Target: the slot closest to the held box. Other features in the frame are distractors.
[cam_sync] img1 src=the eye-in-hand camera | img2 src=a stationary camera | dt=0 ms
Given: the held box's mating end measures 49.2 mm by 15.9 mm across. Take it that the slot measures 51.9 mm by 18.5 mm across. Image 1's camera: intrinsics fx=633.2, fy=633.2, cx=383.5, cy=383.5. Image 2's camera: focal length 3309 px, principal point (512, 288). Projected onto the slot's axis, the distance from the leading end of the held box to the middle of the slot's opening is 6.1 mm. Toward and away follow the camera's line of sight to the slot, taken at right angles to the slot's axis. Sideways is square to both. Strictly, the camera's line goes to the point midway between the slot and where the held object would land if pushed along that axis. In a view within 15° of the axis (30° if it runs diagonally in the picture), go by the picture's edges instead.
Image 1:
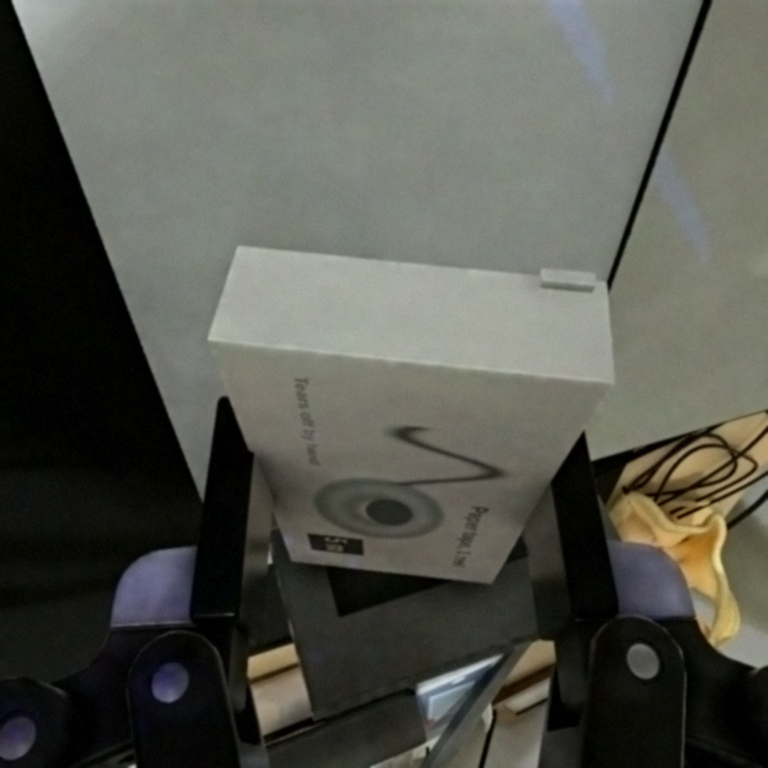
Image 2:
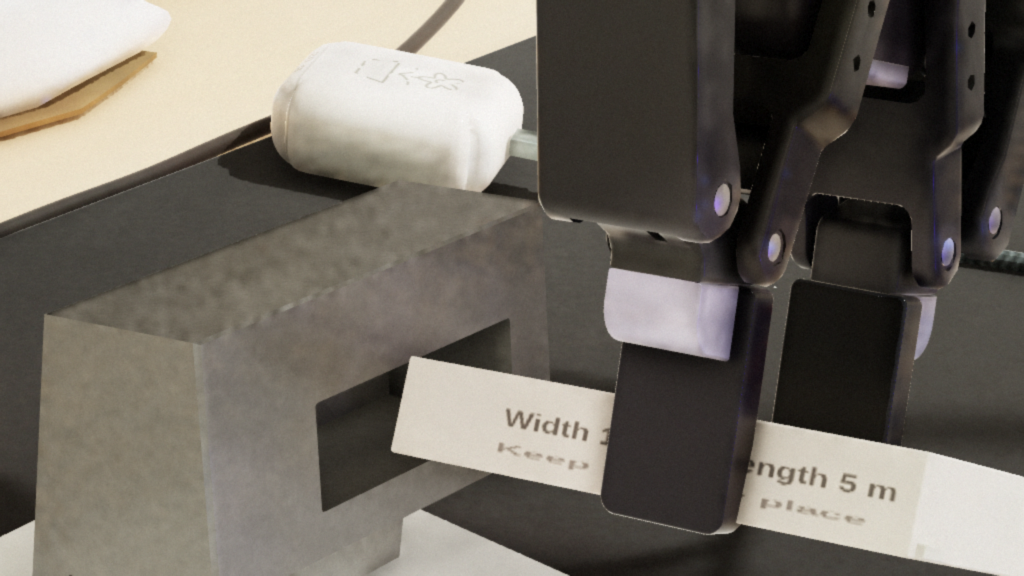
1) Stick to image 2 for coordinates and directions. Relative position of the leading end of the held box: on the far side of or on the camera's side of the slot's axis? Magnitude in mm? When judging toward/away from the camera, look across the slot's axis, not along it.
Far side, 8.7 mm

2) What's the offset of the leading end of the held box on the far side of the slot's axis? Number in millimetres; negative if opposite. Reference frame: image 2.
+8.7

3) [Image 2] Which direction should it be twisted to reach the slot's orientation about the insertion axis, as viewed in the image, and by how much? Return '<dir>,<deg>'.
counterclockwise,24.4

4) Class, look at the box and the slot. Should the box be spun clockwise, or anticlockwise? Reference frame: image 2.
anticlockwise

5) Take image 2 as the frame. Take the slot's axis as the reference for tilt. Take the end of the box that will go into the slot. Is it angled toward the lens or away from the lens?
Toward the lens

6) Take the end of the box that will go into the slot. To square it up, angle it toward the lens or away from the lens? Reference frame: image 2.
Away from the lens

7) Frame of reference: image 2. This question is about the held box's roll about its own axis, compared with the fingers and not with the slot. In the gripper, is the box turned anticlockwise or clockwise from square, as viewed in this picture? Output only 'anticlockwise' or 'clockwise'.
clockwise

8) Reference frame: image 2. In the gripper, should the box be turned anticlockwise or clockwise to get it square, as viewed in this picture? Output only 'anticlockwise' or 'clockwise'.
anticlockwise
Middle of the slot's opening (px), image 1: (425, 550)
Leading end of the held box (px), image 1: (394, 541)
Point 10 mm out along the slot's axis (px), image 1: (431, 538)
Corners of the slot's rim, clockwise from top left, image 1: (318, 545), (501, 491), (530, 555), (339, 617)
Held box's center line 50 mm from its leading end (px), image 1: (403, 456)
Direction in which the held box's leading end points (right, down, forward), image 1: [-0.02, 0.52, 0.85]
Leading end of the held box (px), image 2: (478, 420)
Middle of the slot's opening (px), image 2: (418, 411)
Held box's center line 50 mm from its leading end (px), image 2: (739, 471)
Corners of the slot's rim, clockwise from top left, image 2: (314, 404), (509, 317), (514, 419), (322, 512)
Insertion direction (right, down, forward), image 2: [-0.80, -0.14, 0.59]
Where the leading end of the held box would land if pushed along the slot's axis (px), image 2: (450, 414)
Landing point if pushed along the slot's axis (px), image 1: (392, 548)

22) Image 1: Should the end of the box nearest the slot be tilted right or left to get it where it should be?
left
